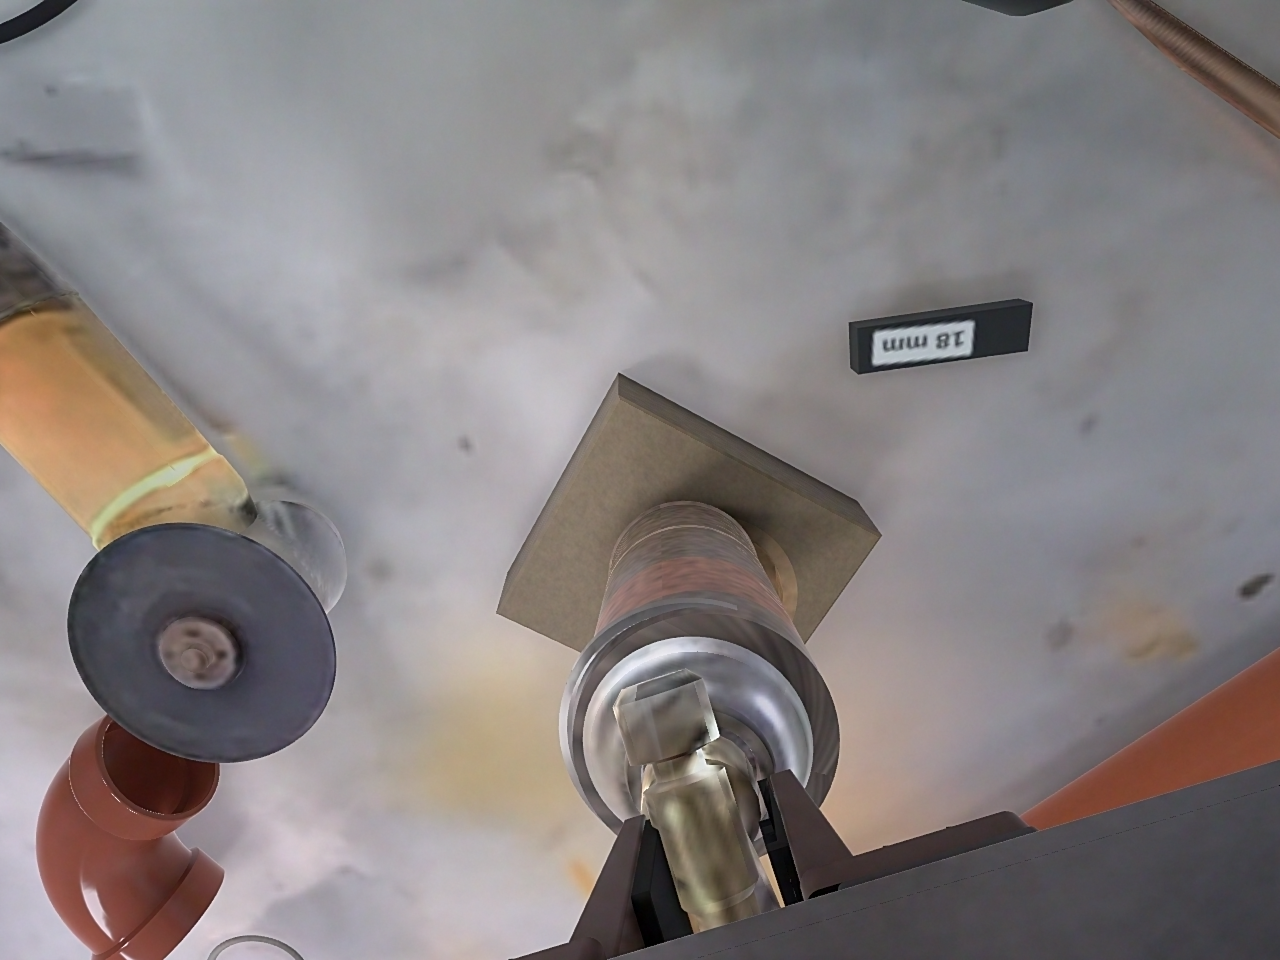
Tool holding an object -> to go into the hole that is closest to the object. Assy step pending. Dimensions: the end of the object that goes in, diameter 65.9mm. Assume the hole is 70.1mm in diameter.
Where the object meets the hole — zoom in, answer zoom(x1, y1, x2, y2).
zoom(370, 190, 1140, 960)
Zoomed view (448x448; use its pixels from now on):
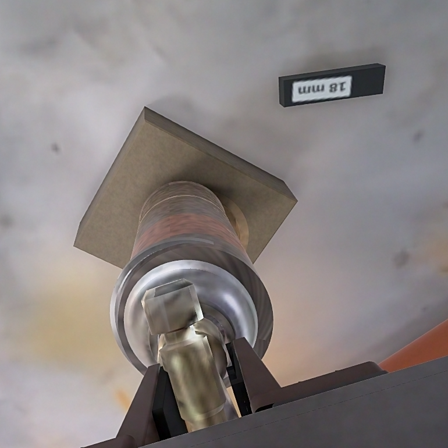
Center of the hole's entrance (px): (195, 238)
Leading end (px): (182, 223)
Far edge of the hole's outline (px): (202, 276)
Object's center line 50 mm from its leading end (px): (185, 242)
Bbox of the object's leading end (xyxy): [139, 180, 226, 265]
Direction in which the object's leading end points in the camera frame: [0.02, -0.13, 0.99]
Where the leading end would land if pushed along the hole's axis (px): (181, 219)
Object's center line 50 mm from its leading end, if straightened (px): (187, 257)
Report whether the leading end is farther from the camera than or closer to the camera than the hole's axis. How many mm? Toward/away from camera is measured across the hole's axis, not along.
Closer, 18 mm
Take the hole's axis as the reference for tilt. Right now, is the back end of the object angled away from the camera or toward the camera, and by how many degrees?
Toward the camera, 13 degrees
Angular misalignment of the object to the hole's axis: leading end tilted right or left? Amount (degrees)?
0 deg
